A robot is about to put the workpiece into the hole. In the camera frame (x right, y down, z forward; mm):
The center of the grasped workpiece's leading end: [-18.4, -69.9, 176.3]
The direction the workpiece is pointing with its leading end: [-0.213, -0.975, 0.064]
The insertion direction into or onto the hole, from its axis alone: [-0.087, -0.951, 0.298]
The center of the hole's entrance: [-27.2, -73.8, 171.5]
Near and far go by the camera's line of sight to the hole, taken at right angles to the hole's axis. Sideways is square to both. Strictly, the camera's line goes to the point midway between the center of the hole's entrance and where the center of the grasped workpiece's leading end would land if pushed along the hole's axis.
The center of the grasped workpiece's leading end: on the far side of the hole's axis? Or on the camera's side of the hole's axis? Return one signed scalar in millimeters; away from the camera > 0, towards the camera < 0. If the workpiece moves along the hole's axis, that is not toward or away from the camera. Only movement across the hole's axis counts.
+5.0
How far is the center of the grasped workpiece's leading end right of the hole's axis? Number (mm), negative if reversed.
+9.1
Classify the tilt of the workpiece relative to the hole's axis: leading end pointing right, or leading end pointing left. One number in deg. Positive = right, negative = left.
-9
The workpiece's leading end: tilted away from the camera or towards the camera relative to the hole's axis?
towards
